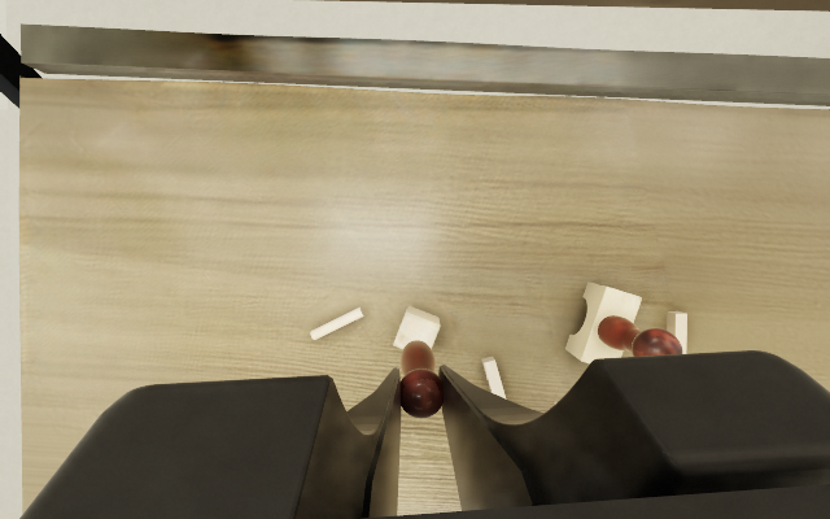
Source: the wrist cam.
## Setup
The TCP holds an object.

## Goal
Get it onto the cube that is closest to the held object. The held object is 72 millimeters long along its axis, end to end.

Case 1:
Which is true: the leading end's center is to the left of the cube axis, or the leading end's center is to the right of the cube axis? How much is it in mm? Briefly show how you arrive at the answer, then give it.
Leading end at [417, 355], cube at [416, 336]
Gap along the axis ≈ 61.9 mm
Pushed straight on, it lands at [418, 327]
Its miss has a component of 1.3 px to the right
Scale that way ≈ 1.28 px/mm
Offset = 1.3 / 1.28 = 1.0 mm
So: right, 1.0 mm
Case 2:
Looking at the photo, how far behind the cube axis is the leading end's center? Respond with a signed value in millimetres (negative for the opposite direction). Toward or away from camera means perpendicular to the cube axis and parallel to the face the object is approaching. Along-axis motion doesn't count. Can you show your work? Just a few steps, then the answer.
Leading end at [417, 355], cube at [416, 336]
Gap along the axis ≈ 61.9 mm
Pushed straight on, it lands at [418, 327]
Its miss has a component of 8.4 px toward the viewer
Scale that way ≈ 1.26 px/mm
Offset = 8.4 / 1.26 = 6.7 mm
So: -6.7
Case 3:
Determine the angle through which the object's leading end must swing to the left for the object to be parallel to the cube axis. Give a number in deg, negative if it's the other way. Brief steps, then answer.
Leading end at [417, 355]
50 mm back along its center line: [420, 383]
If it were straight, that would be at [414, 394]
The difference has a component of 5.5 px to the right
At about 2.28 px/mm, that's 5.5 / 2.28 = 2.4 mm
Its back end leans asin(2.4 / 50) = 3° that way, so its leading end points to the left
So: -3
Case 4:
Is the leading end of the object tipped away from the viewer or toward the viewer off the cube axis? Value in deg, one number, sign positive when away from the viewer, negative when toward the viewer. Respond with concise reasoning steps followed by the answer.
If it were straight, the object would be seen about 19° from end-on
It's seen about 14° from end-on
Its back end leans 19 - 14 = 5° toward the viewer, so its leading end points away from the viewer
So: 5
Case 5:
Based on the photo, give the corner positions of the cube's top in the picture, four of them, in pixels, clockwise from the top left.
[406, 312], [440, 325], [427, 359], [392, 346]
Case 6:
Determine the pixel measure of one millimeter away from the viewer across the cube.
1.3
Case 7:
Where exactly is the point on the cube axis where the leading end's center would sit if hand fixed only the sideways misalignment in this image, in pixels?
[414, 365]
